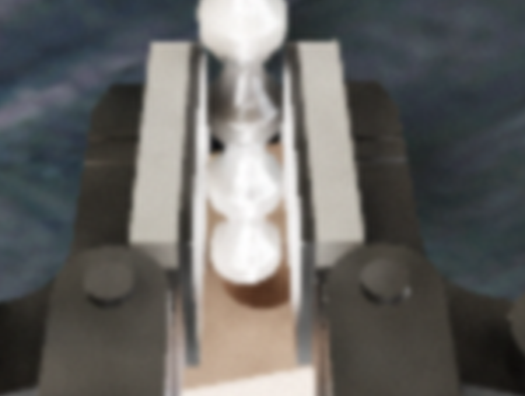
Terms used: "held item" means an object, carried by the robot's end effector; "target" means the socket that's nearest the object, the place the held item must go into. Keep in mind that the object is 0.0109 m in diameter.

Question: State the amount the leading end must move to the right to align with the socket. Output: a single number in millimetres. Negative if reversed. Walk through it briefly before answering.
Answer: Leading end at (246, 256), socket at (262, 274)
Gap along the axis ≈ 5.1 mm
Pushed straight in, it lands at (246, 274)
Its miss has a component of 16.4 px to the left
Scale that way ≈ 6.16 px/mm
Offset = 16.4 / 6.16 = 2.7 mm
Final answer: +2.7

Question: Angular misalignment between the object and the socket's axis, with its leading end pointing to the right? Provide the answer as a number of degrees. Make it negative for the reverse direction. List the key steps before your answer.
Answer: Leading end at (246, 256)
50 mm back along its center line: (242, 23)
If it were straight, that would be at (249, 24)
The difference has a component of 6.6 px to the left
At about 7.88 px/mm, that's 6.6 / 7.88 = 0.8 mm
Its rear end leans asin(0.8 / 50) = 1° that way, so its leading end points to the right
Final answer: +1

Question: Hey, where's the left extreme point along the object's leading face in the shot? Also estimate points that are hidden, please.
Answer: (211, 255)

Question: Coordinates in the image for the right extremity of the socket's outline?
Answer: (304, 274)

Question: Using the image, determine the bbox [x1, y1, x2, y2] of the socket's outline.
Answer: [220, 240, 304, 309]

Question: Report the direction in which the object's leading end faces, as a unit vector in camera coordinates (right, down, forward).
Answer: [0.01, 0.73, 0.69]

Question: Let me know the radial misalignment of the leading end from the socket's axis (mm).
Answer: 2.7
